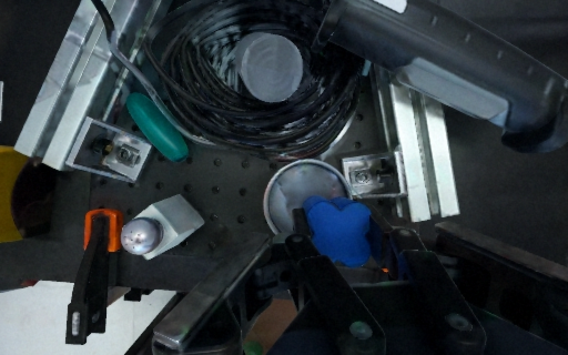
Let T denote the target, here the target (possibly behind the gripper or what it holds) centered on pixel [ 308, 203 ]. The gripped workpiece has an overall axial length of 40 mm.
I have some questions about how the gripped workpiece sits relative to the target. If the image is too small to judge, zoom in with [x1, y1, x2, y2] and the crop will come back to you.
[210, 150, 400, 340]
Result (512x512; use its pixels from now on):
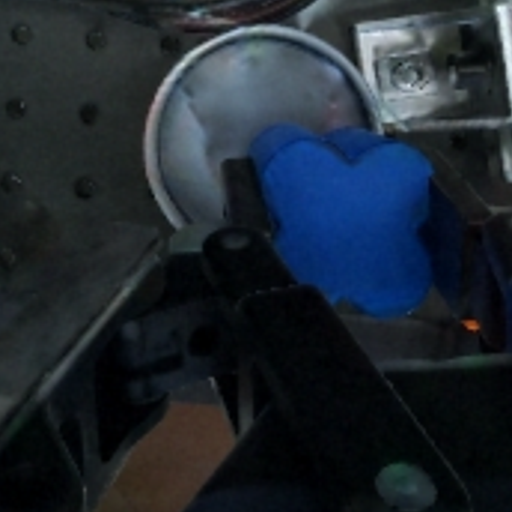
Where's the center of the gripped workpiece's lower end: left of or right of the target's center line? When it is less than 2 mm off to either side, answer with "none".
Right
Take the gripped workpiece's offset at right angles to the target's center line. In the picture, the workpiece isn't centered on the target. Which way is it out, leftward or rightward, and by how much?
Rightward, 12.6 mm
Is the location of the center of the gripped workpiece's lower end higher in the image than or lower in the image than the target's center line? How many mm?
Lower, 12.4 mm
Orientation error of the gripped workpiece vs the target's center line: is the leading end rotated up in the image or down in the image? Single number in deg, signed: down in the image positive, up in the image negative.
0.9
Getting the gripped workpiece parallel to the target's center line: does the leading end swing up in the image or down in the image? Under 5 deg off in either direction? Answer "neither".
neither
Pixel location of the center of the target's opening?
[264, 146]
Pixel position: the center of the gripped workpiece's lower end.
[314, 195]
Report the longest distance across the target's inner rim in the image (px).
217 px
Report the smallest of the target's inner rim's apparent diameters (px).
213 px
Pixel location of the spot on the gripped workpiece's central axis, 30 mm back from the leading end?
[338, 218]
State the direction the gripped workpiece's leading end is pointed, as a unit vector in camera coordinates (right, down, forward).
[-0.02, -0.01, 1.00]
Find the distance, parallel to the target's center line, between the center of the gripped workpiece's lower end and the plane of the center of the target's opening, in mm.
Hard to tell when looking along the axis: about 0 to 12 mm. A look from the side would help.
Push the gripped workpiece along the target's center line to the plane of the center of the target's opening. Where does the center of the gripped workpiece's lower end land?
[311, 192]
